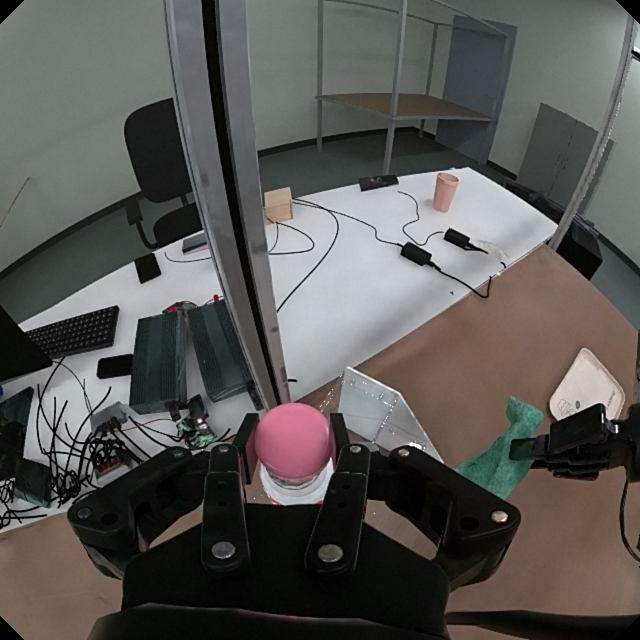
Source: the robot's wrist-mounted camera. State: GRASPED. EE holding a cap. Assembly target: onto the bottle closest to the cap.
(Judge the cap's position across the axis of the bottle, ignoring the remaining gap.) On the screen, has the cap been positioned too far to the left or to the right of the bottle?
It has been positioned too far to the right.
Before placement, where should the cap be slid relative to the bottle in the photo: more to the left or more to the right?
It should be slid more to the left.
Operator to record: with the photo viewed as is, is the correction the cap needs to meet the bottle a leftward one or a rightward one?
Leftward
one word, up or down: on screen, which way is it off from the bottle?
up
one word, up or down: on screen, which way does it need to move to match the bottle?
down
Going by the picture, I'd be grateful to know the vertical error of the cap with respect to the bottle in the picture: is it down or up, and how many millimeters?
Up, 3.8 mm
